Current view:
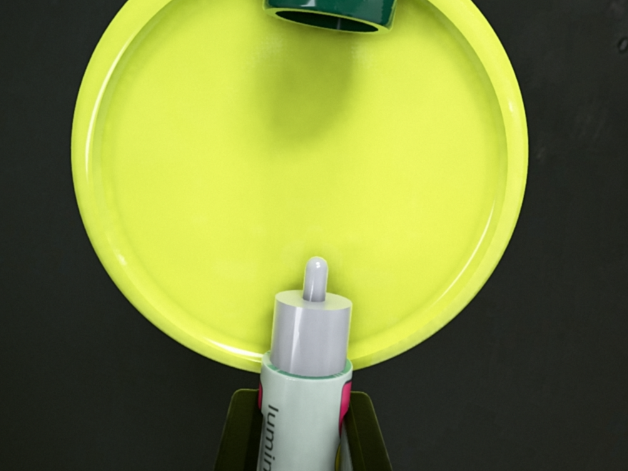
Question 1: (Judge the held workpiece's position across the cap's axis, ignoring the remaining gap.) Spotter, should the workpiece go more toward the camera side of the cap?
Yes
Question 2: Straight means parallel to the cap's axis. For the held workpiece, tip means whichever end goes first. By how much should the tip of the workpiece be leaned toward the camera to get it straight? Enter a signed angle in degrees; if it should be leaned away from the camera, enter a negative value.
14°
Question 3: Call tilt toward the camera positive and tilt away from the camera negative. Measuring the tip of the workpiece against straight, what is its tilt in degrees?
-14°
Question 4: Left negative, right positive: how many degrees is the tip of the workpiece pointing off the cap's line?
-4°
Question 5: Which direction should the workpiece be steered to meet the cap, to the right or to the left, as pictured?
It should be steered to the left.
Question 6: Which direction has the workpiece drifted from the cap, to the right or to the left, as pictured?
It has drifted to the right.
